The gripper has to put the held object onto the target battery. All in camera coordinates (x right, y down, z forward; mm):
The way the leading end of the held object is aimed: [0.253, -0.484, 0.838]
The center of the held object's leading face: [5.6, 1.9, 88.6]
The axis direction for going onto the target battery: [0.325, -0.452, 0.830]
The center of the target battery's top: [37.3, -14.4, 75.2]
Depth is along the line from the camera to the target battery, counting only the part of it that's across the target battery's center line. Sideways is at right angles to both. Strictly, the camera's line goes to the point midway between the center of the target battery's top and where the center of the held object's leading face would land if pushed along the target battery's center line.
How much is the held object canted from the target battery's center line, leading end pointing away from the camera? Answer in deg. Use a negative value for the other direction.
-0.9
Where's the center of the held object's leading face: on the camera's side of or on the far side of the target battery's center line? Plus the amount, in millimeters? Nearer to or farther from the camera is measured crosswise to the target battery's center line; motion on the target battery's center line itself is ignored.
Far side, 24.3 mm
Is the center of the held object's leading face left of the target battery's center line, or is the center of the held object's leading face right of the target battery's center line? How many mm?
Left, 28.6 mm
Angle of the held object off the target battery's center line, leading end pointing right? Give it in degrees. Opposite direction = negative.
-4.5
